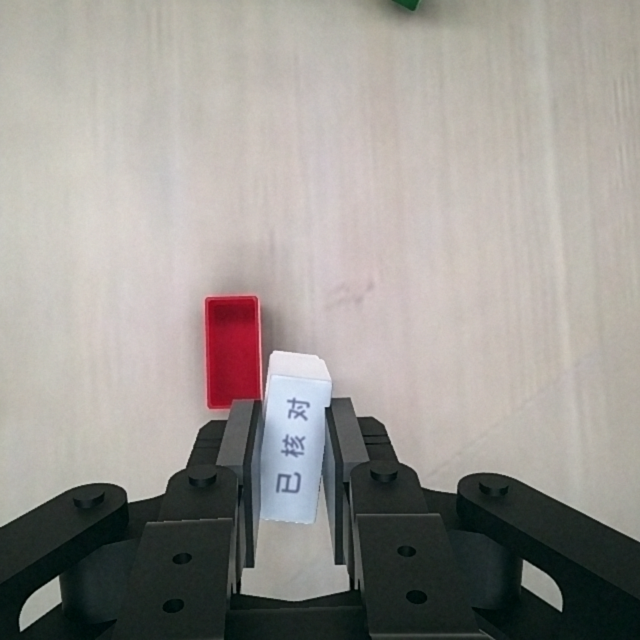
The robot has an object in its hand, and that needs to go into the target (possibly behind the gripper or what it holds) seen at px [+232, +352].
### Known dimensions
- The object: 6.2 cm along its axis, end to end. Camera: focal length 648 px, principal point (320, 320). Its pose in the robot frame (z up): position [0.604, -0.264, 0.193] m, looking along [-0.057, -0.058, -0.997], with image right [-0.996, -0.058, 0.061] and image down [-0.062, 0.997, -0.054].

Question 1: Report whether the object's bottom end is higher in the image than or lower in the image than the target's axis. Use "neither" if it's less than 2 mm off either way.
lower

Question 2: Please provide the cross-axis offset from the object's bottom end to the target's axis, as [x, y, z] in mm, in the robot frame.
[19.6, -16.2, 0.0]

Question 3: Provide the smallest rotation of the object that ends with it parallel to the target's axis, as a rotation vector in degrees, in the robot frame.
[5, 0, 0]

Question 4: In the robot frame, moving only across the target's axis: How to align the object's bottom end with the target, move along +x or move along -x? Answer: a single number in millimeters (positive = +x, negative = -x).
20

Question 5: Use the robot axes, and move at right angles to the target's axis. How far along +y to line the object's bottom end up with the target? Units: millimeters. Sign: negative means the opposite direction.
-16

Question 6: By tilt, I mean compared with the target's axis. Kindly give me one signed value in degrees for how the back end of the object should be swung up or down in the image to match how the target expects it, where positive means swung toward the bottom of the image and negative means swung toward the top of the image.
-5°

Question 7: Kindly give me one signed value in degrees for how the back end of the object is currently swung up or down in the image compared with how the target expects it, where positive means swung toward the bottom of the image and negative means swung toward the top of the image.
+5°

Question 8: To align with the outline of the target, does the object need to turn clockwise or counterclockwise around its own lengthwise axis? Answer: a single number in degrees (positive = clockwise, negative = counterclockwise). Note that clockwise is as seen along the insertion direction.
-9

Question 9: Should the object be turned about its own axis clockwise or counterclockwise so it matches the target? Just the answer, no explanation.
counterclockwise

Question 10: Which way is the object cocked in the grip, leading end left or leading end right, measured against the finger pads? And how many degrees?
left, 1°

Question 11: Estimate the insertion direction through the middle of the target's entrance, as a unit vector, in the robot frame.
[0.00, 0.00, -1.00]

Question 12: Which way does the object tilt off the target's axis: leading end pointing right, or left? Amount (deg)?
0°

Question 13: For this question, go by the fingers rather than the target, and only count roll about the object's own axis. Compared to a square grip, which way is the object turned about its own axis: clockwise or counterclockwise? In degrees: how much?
clockwise, 8°
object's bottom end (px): (289, 405)
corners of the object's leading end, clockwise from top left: (272, 350), (318, 355), (305, 460), (259, 455)
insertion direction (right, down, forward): [-0.06, 0.05, 1.00]

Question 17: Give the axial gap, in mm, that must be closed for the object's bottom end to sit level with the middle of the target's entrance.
Can't tell exactly from nearly end-on: probably 0 to 14 mm. A side view would help.
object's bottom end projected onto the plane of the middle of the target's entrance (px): (289, 404)
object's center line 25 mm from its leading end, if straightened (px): (290, 412)
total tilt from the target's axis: 5°
